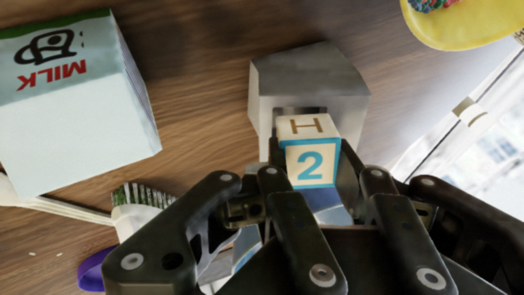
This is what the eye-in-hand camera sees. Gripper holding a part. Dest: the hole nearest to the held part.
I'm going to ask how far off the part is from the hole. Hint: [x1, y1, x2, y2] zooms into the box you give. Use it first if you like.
[220, 90, 340, 210]
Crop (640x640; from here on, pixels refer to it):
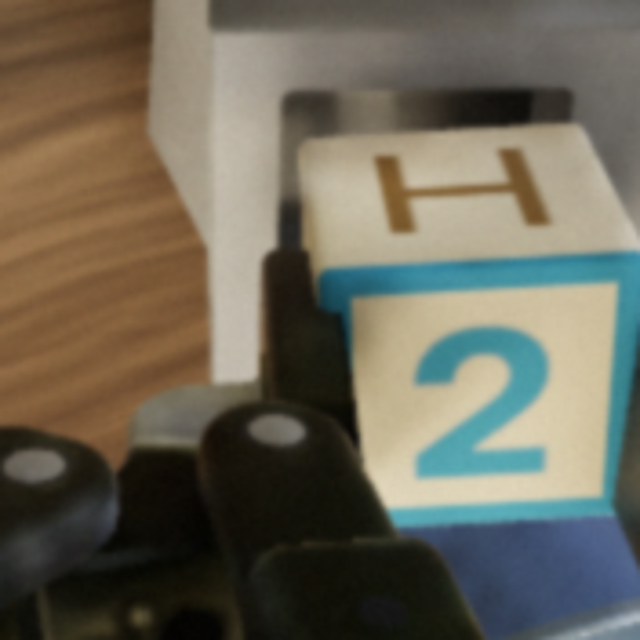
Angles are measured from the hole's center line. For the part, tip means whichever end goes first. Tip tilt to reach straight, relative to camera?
11° toward the camera.
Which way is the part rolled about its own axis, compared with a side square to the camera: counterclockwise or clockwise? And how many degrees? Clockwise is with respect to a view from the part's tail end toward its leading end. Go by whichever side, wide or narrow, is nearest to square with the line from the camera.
clockwise, 14°
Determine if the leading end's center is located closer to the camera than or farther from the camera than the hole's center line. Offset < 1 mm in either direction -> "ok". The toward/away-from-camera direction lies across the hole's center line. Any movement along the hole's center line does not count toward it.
ok
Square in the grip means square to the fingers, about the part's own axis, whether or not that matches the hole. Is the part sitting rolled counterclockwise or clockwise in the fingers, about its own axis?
counterclockwise
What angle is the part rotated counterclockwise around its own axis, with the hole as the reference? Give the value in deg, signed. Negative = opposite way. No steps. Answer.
+3
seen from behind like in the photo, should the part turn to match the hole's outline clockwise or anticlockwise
clockwise
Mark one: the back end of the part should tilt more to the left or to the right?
left
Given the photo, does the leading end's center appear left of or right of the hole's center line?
right
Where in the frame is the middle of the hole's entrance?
(417, 206)
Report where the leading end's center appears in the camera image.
(438, 251)
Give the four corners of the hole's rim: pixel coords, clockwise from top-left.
(281, 90), (575, 88), (537, 309), (275, 312)
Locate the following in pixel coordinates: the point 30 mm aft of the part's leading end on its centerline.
(479, 399)
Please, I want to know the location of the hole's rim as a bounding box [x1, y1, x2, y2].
[275, 88, 575, 312]
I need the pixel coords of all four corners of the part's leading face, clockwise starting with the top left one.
(298, 134), (582, 117), (568, 358), (307, 373)
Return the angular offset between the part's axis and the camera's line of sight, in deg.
29°
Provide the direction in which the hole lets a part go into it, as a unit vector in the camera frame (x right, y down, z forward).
[-0.02, -0.66, 0.75]
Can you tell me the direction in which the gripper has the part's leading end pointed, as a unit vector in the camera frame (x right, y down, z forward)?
[-0.02, -0.50, 0.86]
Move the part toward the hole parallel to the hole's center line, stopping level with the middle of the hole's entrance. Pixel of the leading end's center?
(429, 201)
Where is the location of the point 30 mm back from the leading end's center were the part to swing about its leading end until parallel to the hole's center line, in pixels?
(475, 444)
